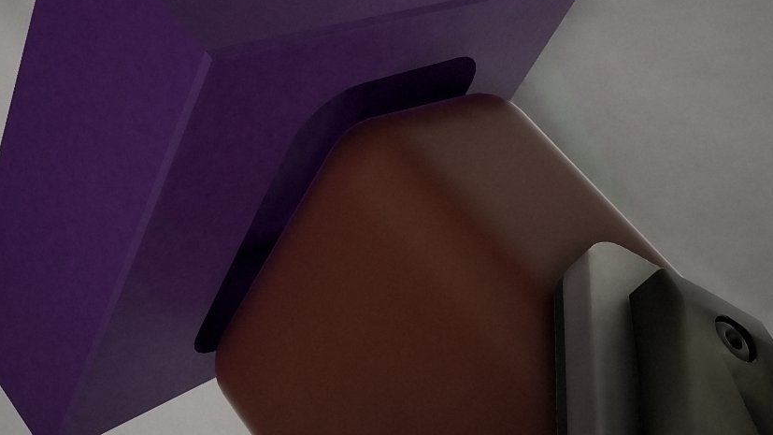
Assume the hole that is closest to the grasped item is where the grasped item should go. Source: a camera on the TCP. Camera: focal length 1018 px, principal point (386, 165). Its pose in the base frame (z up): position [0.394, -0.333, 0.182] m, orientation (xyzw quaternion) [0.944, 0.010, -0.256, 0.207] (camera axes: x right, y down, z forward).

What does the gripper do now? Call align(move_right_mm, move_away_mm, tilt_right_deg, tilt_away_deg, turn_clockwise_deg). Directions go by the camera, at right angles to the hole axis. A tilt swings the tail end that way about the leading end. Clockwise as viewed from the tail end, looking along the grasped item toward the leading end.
align(0.1, 2.3, 2, 0, -3)
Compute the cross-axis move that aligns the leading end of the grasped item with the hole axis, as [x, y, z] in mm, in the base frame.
[-0.5, -1.5, -1.7]
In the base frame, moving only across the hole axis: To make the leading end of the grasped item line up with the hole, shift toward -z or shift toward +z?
-z
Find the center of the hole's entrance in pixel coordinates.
(332, 212)
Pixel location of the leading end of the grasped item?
(337, 219)
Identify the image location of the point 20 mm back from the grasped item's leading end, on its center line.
(425, 324)
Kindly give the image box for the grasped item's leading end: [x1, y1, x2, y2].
[204, 83, 477, 348]
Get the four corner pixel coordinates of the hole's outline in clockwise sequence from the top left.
(313, 96), (493, 47), (346, 289), (180, 367)
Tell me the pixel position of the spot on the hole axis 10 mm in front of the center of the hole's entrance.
(376, 261)
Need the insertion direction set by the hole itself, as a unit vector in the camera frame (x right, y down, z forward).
[-0.63, -0.68, 0.36]
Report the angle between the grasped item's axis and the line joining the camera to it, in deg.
69.1°
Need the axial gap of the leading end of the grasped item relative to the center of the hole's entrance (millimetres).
2.2 mm
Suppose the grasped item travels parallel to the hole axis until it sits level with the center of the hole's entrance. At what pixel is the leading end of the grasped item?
(328, 208)
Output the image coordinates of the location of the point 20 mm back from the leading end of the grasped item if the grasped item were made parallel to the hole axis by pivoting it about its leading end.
(428, 322)
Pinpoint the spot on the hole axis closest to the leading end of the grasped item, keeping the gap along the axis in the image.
(342, 222)
